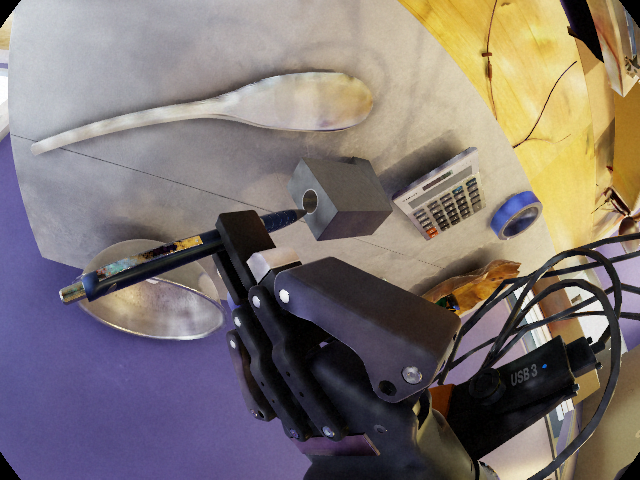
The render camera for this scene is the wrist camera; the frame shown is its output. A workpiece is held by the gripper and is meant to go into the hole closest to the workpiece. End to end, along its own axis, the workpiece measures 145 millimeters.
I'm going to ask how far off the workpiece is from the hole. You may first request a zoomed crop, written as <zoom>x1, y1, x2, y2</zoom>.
<zoom>240, 150, 350, 260</zoom>
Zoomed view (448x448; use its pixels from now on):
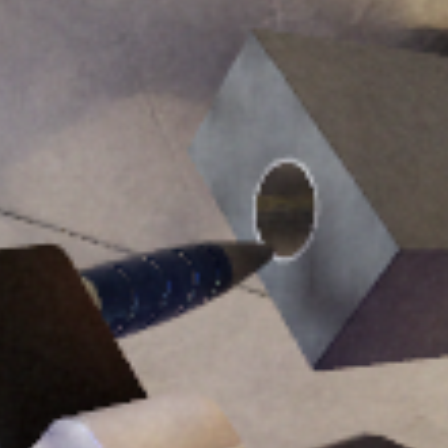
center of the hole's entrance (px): (284, 210)
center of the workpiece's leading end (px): (267, 251)
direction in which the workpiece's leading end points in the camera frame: [0.57, -0.27, 0.78]
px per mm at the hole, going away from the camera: 3.6
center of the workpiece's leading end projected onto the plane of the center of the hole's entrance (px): (306, 250)
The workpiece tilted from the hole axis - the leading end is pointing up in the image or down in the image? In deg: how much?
10° up
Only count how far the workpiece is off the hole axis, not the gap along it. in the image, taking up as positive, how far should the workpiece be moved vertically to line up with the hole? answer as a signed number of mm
+6.8 mm
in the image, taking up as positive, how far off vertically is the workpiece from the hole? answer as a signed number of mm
-6.8 mm
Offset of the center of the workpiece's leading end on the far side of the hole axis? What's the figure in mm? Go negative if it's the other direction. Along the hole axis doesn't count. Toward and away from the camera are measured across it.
-5.9
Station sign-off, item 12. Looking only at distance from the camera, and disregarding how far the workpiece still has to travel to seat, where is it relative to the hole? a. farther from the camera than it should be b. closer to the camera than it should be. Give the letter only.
b
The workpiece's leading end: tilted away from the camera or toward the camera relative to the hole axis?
away
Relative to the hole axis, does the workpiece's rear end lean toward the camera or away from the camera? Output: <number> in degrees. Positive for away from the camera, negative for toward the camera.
-14
